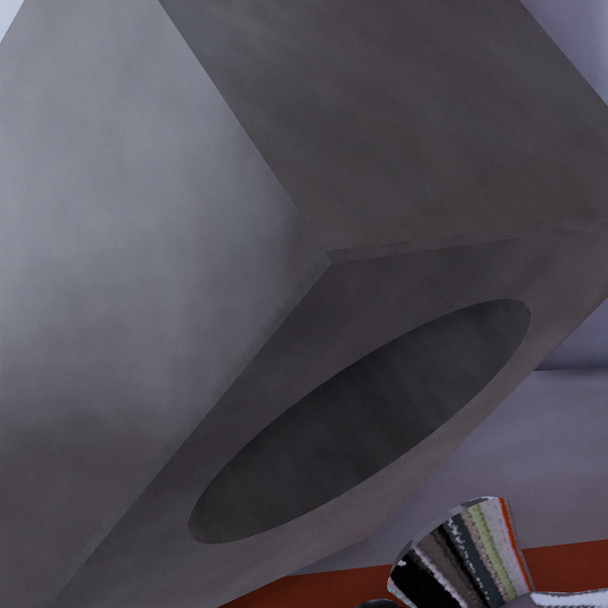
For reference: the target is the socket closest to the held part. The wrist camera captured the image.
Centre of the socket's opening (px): [373, 422]
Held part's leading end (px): [445, 537]
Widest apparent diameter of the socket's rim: 409 px
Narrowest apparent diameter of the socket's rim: 104 px
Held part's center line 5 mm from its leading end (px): [474, 583]
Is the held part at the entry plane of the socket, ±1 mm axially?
No
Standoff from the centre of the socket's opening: 12.2 mm
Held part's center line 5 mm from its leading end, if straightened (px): [475, 584]
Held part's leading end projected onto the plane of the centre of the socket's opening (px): [375, 428]
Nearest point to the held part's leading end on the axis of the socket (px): [444, 533]
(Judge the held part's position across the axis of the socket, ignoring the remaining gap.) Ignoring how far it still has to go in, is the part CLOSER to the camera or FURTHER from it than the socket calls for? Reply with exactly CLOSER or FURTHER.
FURTHER
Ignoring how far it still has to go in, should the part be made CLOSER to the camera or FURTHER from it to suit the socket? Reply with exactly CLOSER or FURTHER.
CLOSER
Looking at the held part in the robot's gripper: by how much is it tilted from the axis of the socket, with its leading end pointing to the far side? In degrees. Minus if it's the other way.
10
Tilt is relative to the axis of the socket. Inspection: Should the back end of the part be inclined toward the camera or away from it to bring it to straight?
The back end should be inclined 10° away from the camera.
